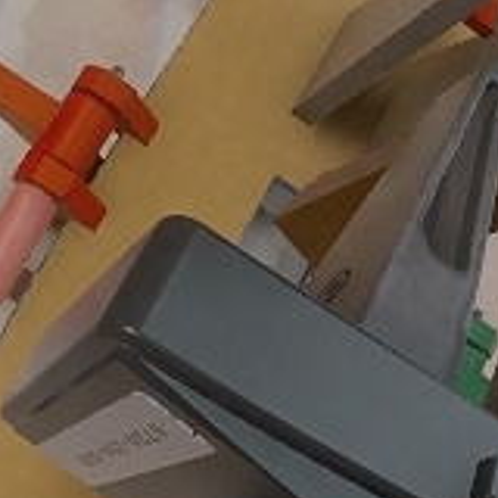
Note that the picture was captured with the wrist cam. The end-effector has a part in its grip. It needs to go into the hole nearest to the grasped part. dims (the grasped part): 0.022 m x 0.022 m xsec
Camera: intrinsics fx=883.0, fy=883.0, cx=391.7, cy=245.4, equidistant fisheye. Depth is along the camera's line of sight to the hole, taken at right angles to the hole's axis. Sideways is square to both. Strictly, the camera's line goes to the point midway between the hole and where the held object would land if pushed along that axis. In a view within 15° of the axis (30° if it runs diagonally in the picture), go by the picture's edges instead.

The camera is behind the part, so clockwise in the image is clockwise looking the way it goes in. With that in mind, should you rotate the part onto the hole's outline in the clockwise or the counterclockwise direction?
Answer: Rotate it in the counterclockwise direction.
